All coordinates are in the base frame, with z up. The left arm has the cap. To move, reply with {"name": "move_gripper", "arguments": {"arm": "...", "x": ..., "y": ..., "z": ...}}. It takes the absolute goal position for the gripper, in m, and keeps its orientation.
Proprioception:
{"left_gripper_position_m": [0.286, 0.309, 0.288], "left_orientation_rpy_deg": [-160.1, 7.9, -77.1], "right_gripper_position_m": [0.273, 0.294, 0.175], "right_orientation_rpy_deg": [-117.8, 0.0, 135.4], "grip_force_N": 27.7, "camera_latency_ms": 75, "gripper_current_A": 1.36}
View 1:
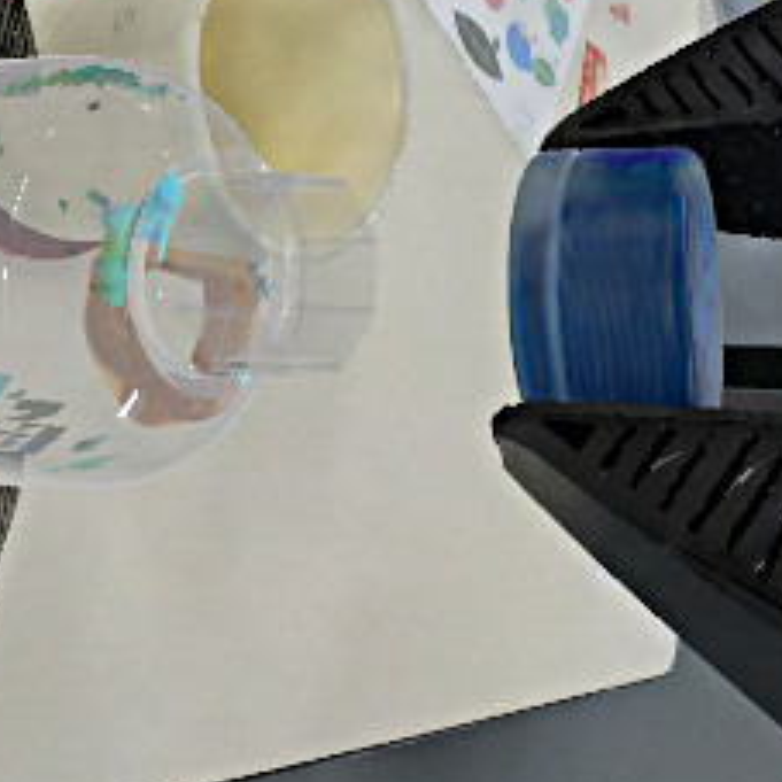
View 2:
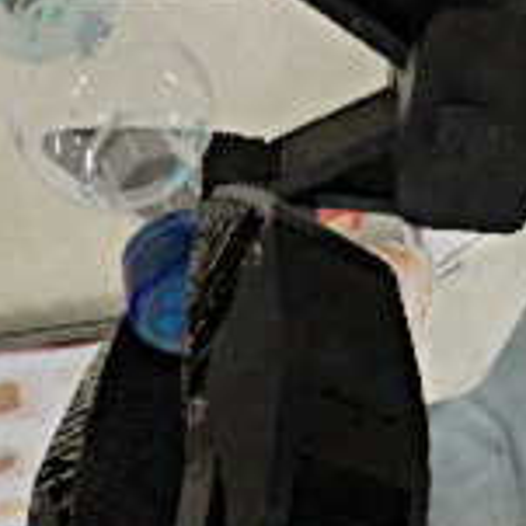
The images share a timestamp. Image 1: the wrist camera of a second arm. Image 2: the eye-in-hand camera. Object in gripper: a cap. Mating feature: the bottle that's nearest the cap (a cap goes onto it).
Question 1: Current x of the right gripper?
0.273 m
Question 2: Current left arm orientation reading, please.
[-160.1, 7.9, -77.1]
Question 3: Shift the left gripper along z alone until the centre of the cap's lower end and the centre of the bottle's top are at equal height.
{"name": "move_gripper", "arguments": {"arm": "left", "x": 0.286, "y": 0.309, "z": 0.259}}
